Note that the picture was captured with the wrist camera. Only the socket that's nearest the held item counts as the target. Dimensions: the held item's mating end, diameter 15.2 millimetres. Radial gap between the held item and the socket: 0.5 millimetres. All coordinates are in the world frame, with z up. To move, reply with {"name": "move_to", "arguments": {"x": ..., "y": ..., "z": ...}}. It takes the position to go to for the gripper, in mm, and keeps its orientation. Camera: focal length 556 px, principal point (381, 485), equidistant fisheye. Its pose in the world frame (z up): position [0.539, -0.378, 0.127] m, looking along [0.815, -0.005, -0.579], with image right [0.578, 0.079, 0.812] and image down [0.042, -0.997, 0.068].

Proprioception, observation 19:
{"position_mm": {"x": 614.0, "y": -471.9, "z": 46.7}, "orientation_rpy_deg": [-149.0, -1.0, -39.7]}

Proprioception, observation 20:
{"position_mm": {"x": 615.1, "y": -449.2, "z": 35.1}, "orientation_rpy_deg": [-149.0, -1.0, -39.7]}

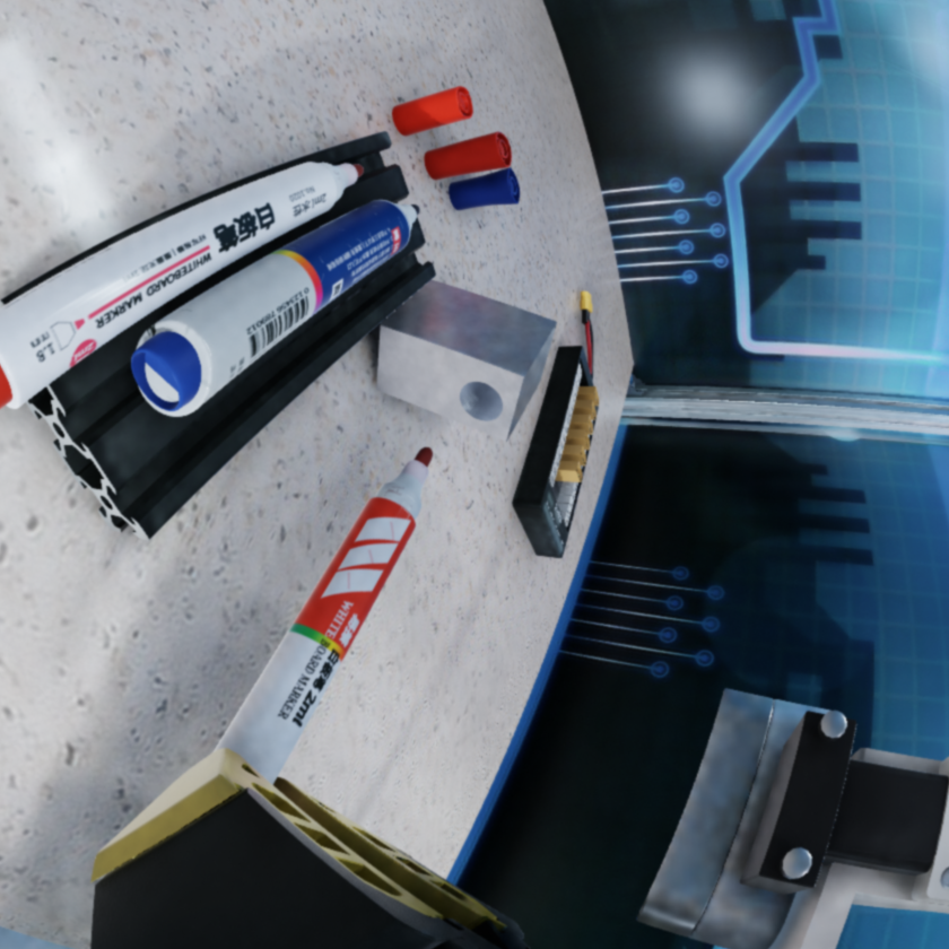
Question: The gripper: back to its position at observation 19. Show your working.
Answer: Now at {"x": 615.1, "y": -449.2, "z": 35.1}
Move by {"x": -1.1, "y": -22.7, "z": 11.6}
x: 615.1 - 1.1 = 614.0
y: -449.2 - 22.7 = -471.9
z: 35.1 + 11.6 = 46.7
=> {"name": "move_to", "arguments": {"x": 614.0, "y": -471.9, "z": 46.7}}
